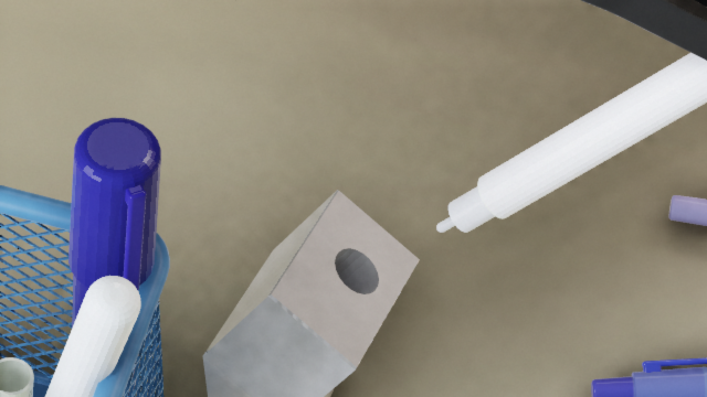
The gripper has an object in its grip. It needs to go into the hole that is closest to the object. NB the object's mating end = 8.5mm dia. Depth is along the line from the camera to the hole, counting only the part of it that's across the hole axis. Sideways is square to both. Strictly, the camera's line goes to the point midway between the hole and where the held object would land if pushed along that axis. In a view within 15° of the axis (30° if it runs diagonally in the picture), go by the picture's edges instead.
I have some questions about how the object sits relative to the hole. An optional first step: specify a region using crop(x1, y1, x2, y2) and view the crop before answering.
crop(260, 87, 570, 397)
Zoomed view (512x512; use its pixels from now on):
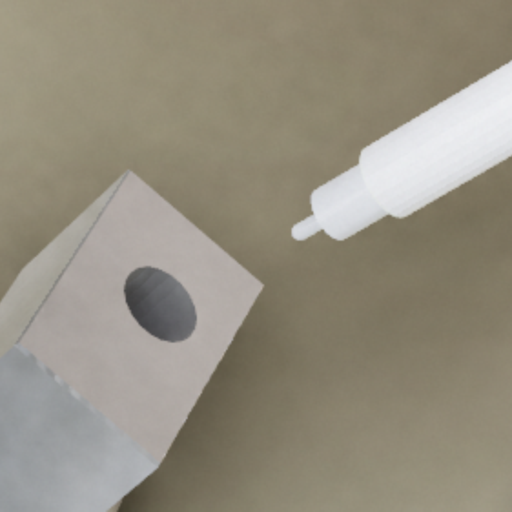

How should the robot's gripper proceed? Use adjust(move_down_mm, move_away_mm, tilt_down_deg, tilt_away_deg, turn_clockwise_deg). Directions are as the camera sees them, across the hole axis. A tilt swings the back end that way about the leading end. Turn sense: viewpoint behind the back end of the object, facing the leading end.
adjust(-5.6, -4.9, -10, -10, 0)

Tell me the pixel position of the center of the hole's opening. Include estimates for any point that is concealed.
(160, 304)

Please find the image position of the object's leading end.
(293, 235)

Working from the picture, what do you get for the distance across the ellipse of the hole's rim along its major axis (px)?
87 px

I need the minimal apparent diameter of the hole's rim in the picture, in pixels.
58 px

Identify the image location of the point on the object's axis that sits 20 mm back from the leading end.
(396, 175)

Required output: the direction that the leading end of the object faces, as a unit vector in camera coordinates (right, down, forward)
[-0.74, 0.45, 0.51]

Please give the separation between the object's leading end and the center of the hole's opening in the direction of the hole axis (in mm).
24.8 mm

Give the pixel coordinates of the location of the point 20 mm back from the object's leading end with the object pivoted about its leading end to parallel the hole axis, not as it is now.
(372, 166)

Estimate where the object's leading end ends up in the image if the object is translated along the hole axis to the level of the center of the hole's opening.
(200, 317)
